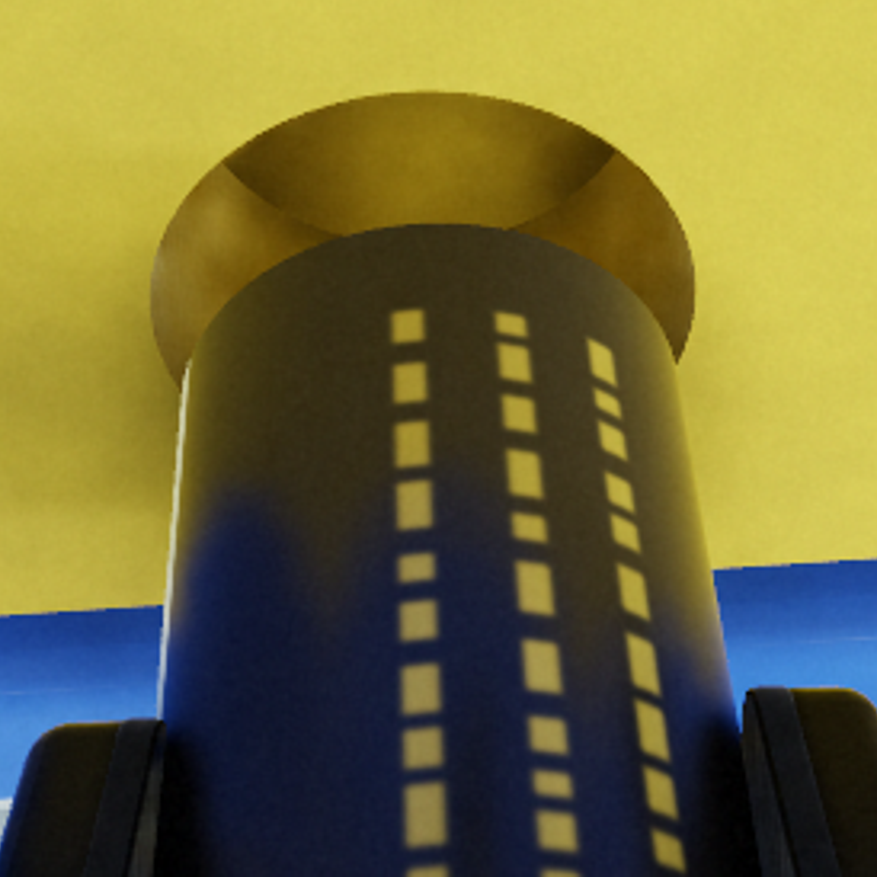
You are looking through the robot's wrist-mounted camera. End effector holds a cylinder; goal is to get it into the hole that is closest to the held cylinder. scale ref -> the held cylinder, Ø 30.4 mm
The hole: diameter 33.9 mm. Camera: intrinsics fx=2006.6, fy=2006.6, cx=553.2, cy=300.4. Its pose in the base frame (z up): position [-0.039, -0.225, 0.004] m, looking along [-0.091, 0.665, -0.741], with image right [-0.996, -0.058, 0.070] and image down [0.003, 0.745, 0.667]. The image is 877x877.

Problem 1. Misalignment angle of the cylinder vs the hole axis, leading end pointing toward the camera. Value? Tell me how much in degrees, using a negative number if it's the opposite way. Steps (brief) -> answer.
If it were straight, the cylinder would be seen about 45° from end-on
It's seen about 45° from end-on
Its tail end leans 45 - 45 = 0°
Answer: 0
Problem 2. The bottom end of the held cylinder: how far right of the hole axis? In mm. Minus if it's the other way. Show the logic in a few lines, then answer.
Leading end at [432, 400], hole at [425, 312]
Gap along the axis ≈ 4.6 mm
Pushed straight in, it lands at [430, 349]
Its miss has a component of 3.2 px right
Scale that way ≈ 15.9 px/mm
Offset = 3.2 / 15.9 = 0.2 mm
Answer: 0.2
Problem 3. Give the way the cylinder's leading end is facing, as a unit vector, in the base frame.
[0.01, -0.01, -1.00]
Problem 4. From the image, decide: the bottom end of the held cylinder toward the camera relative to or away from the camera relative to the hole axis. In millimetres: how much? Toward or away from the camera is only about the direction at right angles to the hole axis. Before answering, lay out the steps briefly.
Leading end at [432, 400], hole at [425, 312]
Gap along the axis ≈ 4.6 mm
Pushed straight in, it lands at [430, 349]
Its miss has a component of 36.9 px away from the camera
Scale that way ≈ 11.65 px/mm
Offset = 36.9 / 11.65 = 3.2 mm
Answer: away, 3.2 mm
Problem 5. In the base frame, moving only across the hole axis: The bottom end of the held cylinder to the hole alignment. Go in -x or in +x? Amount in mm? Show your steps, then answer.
Move right ≈ -0.2 mm, along [-1.00, -0.04, 0.00]
Move away from the camera ≈ -3.2 mm, along [-0.04, 1.00, 0.00]
x: -0.2 × -1.0 + -3.2 × -0.04 = 0.3 mm
Answer: +x, 0.3 mm
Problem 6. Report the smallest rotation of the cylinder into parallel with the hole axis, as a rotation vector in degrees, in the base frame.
[1, 0, 0]
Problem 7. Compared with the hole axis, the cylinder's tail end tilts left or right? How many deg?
0 degrees
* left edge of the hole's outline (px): [151, 321]
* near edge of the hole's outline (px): [418, 91]
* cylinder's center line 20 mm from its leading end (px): [444, 661]
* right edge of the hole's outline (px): [695, 302]
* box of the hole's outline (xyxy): [151, 91, 695, 496]
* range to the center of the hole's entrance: 12.6 cm
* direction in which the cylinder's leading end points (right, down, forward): [-0.08, -0.67, 0.73]
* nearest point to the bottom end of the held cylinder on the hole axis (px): [427, 363]
